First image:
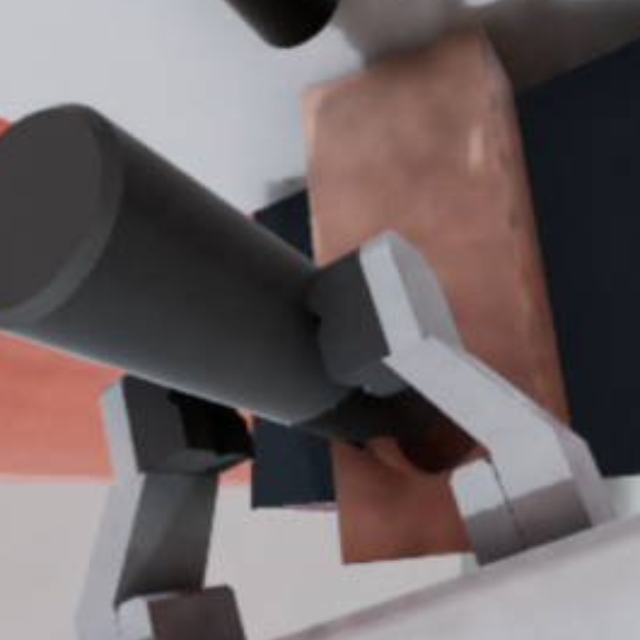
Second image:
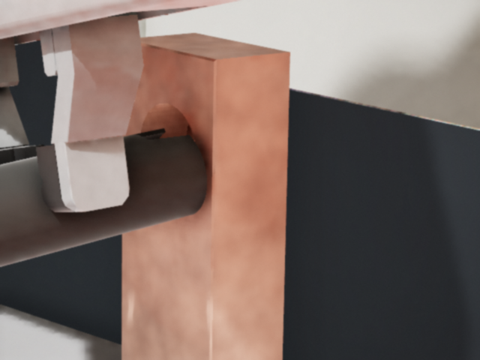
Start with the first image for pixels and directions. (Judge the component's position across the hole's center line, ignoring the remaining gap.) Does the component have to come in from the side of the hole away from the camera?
Yes
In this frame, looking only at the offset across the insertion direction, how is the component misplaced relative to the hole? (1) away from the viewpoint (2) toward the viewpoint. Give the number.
1
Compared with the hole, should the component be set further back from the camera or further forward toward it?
Further forward
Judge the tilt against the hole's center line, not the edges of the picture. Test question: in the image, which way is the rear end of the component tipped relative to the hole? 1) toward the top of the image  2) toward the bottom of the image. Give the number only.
1
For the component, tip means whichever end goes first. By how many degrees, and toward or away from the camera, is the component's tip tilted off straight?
3 degrees, toward the camera.
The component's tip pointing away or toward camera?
toward
